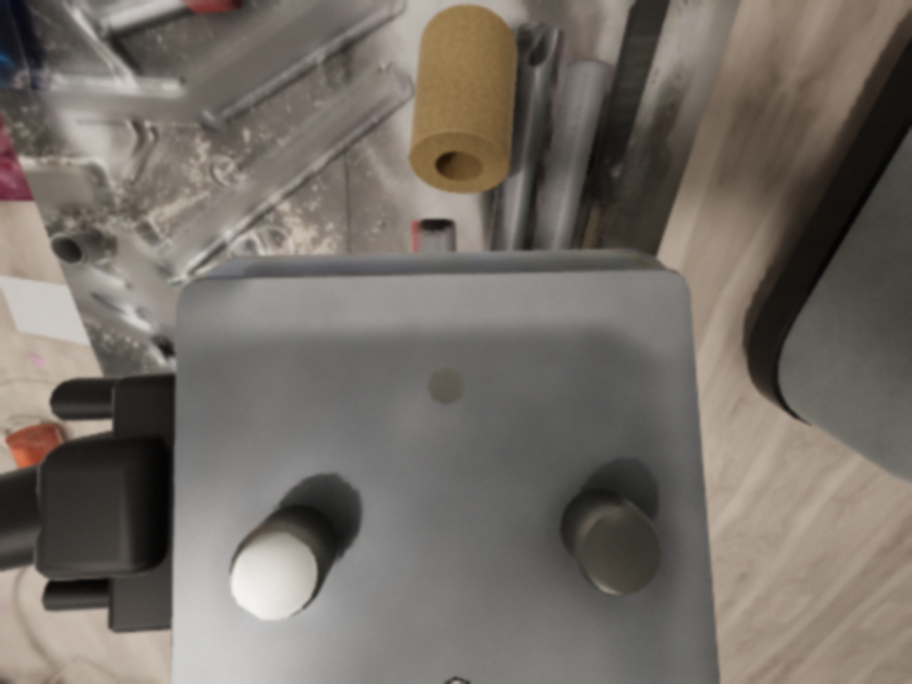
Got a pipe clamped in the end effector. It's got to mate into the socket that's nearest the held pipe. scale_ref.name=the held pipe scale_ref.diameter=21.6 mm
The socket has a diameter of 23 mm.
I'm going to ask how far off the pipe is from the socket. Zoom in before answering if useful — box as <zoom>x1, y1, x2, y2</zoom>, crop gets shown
<zoom>350, 120, 530, 300</zoom>
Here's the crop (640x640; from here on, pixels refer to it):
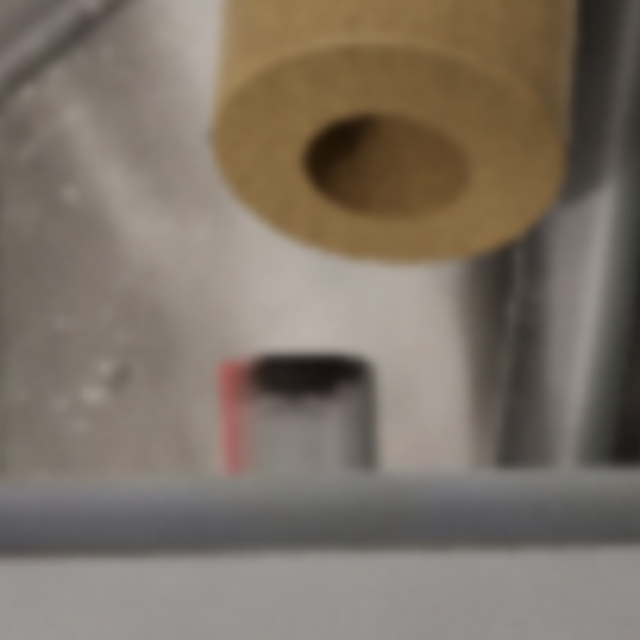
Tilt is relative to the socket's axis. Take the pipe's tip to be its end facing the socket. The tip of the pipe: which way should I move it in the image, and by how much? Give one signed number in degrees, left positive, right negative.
-7.4°
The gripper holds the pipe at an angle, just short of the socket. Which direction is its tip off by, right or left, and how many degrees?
Left, 7.4 degrees
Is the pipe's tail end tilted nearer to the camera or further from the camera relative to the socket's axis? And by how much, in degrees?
14.3 deg further
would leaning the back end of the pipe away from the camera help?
no
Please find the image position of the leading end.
[296, 369]
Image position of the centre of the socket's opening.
[387, 170]
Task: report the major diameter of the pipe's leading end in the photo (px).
159
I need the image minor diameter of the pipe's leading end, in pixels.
29
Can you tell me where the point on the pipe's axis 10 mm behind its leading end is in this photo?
[300, 445]
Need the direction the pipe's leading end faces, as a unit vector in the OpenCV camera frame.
[-0.04, -0.98, -0.18]
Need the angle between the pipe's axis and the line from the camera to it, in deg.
80.1
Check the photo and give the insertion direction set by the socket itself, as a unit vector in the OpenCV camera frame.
[0.08, -0.99, 0.07]
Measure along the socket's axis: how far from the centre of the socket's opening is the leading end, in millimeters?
28 mm
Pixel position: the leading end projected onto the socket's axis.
[371, 370]
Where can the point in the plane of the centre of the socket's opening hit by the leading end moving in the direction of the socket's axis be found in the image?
[313, 170]
